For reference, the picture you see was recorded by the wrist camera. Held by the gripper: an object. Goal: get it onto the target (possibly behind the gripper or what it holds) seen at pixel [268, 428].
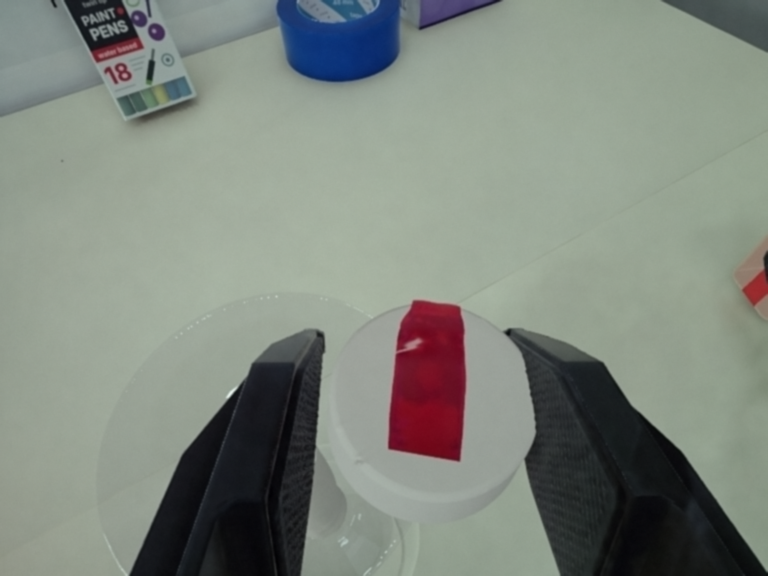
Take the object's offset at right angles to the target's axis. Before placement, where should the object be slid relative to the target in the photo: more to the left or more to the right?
It should be slid more to the left.
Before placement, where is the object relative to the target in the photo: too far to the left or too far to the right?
It's too far to the right.
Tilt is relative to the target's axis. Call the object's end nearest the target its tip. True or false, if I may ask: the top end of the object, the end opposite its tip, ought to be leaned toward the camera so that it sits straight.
False
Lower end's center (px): [426, 416]
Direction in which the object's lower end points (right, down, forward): [-0.03, 0.56, 0.83]
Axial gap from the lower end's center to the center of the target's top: 2 mm
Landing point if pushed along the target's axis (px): [426, 420]
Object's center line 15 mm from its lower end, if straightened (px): [429, 386]
